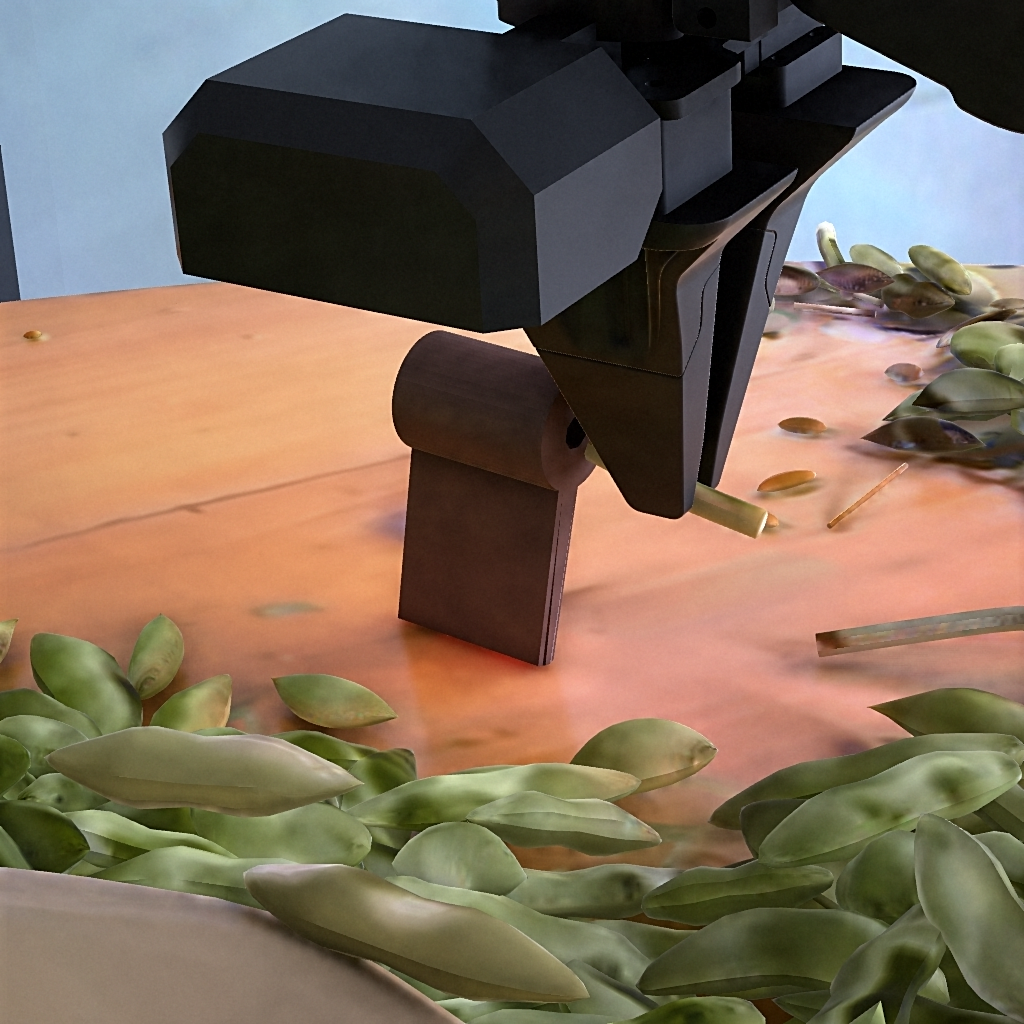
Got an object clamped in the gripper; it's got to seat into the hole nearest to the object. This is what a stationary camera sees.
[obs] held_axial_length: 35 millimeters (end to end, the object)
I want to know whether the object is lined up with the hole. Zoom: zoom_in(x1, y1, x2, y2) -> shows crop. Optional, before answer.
zoom_in(500, 360, 710, 570)
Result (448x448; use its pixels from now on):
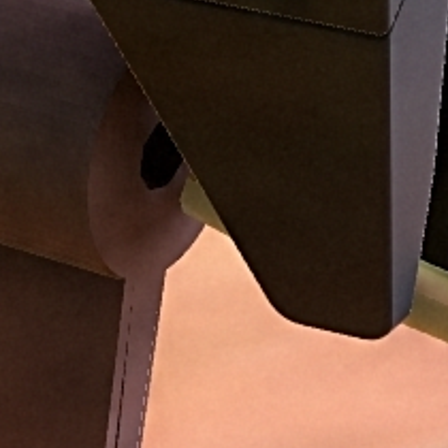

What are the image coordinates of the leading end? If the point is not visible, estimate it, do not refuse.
(196, 183)

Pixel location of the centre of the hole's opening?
(164, 152)

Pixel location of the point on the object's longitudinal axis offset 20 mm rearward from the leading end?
(403, 280)

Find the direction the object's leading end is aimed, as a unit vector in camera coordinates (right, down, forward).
[-0.83, -0.40, 0.38]

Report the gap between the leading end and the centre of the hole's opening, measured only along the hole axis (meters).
0.002 m

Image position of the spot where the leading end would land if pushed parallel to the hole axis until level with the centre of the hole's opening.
(179, 178)

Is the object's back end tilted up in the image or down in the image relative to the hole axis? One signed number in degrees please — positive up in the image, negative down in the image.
-8

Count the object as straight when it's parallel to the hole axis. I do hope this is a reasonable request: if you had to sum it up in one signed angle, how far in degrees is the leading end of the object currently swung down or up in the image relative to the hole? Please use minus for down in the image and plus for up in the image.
+8°

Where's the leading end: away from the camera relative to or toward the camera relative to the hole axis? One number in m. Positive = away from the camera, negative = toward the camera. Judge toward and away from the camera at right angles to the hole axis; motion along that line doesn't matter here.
0.004

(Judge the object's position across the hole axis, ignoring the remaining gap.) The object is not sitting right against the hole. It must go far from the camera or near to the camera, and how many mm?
Near to the camera, by 4 mm.

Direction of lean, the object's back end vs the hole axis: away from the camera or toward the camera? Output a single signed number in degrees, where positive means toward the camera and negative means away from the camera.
-9

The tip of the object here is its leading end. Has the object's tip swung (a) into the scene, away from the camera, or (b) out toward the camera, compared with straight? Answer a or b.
b
